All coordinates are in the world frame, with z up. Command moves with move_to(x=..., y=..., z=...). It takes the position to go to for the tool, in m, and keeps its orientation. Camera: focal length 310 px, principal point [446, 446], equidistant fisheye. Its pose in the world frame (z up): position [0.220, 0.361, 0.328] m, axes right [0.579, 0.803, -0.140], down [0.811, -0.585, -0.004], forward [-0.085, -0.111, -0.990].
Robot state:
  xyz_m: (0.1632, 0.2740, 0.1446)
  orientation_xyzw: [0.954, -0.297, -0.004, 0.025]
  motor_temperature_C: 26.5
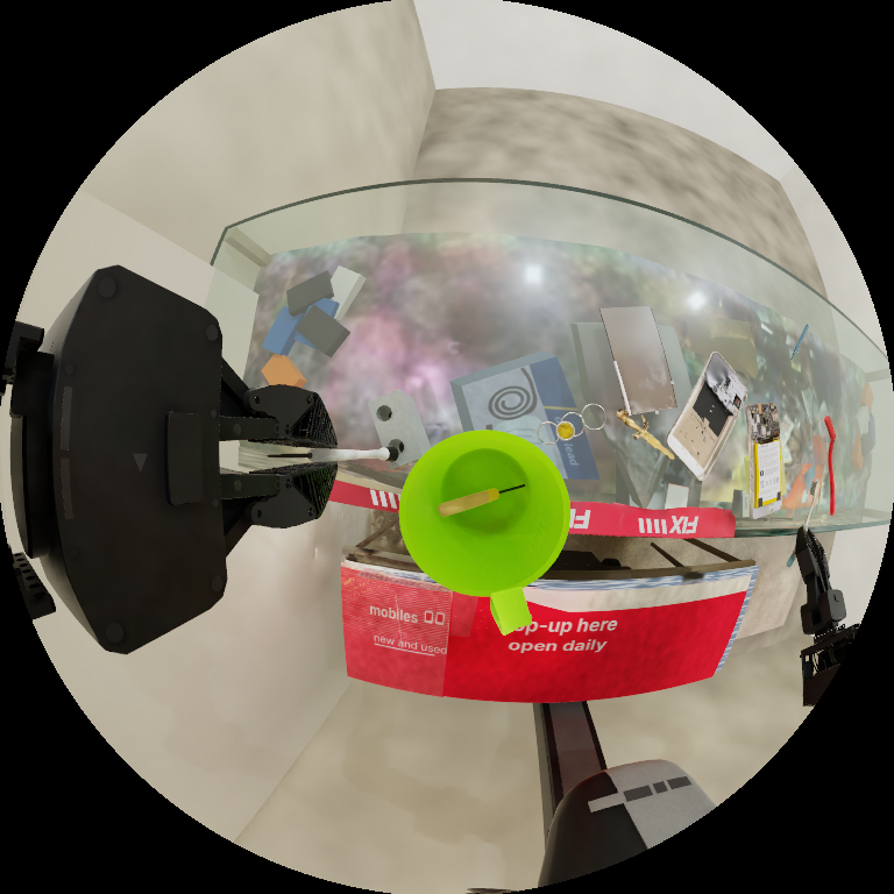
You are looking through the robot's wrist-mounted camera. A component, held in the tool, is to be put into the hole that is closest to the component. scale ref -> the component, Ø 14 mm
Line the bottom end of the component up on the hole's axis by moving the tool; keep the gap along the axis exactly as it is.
move_to(x=0.1572, y=0.2755, z=0.1446)

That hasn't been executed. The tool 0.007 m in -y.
move_to(x=0.1632, y=0.2670, z=0.1446)
